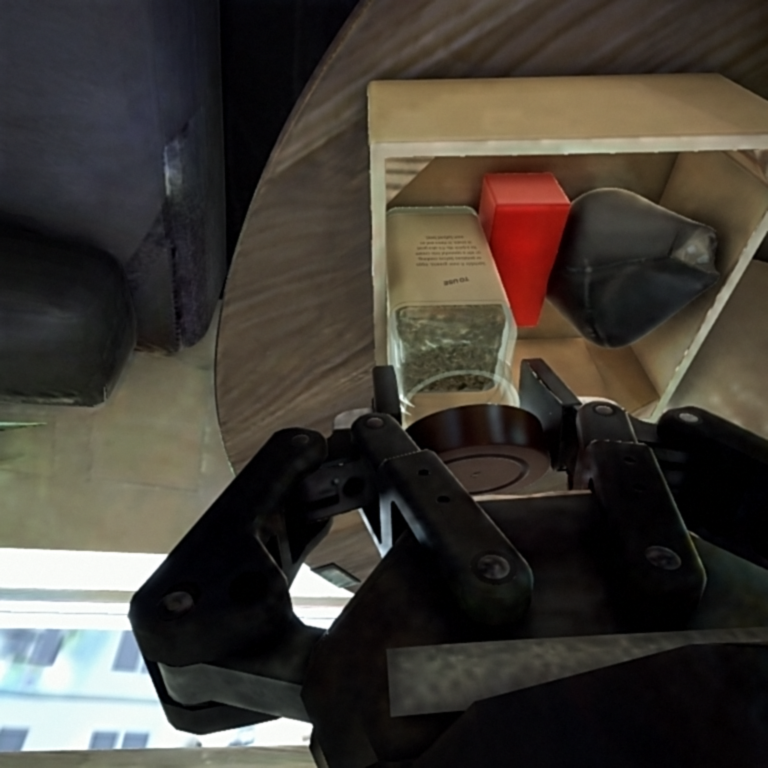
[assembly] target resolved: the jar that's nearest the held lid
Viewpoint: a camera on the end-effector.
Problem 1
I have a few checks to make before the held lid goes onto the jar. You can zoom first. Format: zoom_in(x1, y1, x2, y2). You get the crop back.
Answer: zoom_in(360, 310, 590, 540)
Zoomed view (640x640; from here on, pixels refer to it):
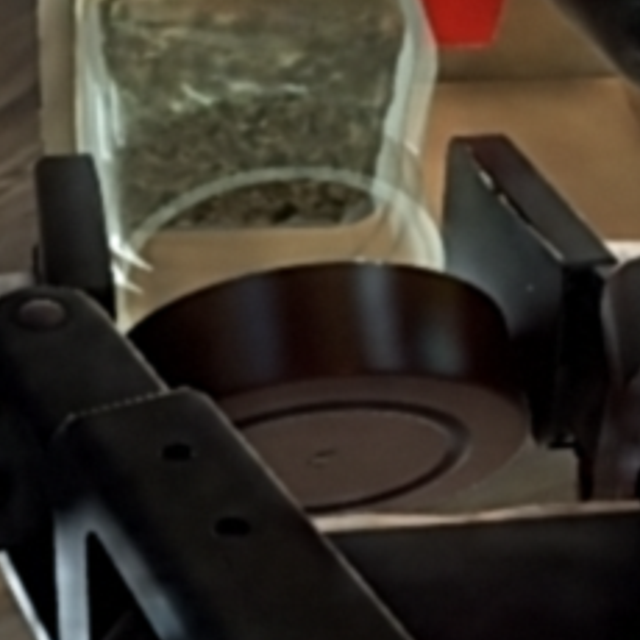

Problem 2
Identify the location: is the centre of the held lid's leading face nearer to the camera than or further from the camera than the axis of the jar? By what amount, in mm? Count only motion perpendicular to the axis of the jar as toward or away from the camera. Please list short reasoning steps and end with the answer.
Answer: Leading end at [302, 359], jar at [275, 286]
Gap along the axis ≈ 8.8 mm
Pushed straight on, it lands at [291, 299]
Its miss has a component of 15.4 px further from the camera
Scale that way ≈ 5.59 px/mm
Offset = 15.4 / 5.59 = 2.8 mm
=> 2.8 mm further

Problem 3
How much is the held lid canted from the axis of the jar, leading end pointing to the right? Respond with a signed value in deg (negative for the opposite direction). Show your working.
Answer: Leading end at [302, 359]
10 mm back along its center line: [316, 442]
If it were straight, that would be at [317, 432]
The difference has a component of 2.9 px to the left
At about 9.43 px/mm, that's 2.9 / 9.43 = 0.3 mm
Its back end leans asin(0.3 / 10) = 2° that way, so its leading end points to the right
=> 2

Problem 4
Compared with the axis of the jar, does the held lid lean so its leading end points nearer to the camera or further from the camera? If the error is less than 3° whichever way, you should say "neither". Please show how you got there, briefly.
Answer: If it were straight, the held lid would be seen about 53° from end-on
It's seen about 65° from end-on
Its back end leans 65 - 53 = 12° further from the camera, so its leading end points nearer to the camera
=> nearer

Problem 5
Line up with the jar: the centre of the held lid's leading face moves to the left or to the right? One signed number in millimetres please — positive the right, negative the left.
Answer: -1.5

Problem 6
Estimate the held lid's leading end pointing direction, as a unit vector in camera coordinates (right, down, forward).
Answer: [-0.05, -0.84, 0.54]

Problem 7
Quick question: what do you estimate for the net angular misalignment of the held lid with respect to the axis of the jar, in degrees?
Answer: 12

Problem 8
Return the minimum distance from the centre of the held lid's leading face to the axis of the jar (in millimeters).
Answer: 3.1
